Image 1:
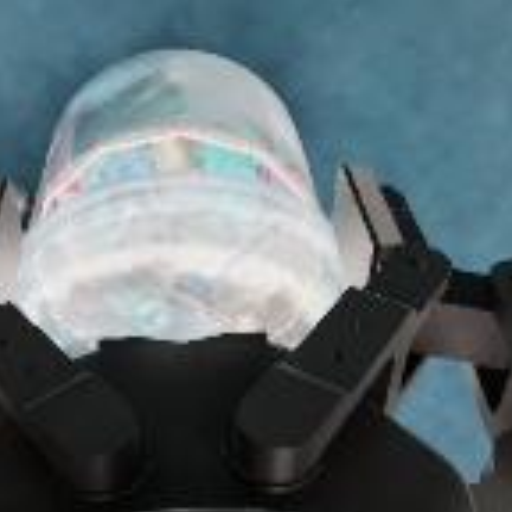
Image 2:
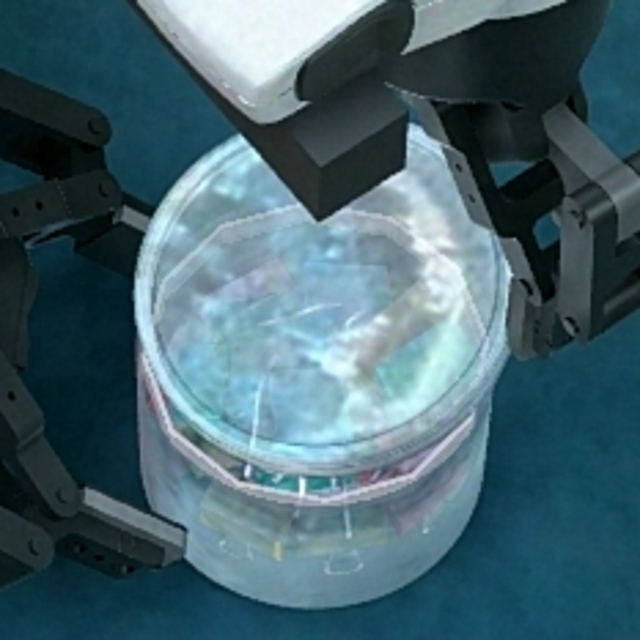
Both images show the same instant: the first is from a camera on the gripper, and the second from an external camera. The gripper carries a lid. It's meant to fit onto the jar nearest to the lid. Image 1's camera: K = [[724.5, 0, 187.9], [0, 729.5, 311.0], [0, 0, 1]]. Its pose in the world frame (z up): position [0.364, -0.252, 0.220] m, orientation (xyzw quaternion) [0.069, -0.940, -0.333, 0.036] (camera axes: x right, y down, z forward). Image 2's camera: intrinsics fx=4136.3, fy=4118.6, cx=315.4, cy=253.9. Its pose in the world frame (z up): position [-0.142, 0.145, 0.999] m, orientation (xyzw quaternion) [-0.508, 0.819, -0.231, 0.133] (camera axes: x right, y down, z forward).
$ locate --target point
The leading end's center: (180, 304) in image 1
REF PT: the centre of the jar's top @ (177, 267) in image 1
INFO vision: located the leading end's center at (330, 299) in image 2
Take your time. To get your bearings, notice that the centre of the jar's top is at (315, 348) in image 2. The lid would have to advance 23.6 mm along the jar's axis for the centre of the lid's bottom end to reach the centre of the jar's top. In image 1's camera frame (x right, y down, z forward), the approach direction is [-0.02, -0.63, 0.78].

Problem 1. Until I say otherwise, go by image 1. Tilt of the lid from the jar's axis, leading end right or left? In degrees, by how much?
Left, 1°
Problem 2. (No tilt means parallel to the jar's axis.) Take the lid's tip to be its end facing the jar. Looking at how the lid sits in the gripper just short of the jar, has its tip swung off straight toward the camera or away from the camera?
Its tip has swung 12° toward the camera.
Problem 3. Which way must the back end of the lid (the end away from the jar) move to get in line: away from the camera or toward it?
Toward it
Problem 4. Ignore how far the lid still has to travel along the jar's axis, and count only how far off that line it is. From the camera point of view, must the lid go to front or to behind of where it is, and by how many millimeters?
To behind, 3.7 mm
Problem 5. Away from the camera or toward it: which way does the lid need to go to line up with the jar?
away
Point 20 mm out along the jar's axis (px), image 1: (178, 306)
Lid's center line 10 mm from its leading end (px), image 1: (182, 331)
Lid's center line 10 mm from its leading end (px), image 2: (325, 285)
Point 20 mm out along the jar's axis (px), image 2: (316, 311)
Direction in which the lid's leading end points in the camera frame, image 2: [0.13, 0.39, 0.91]
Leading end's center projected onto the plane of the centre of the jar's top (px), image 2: (328, 343)
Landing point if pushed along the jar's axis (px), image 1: (179, 257)
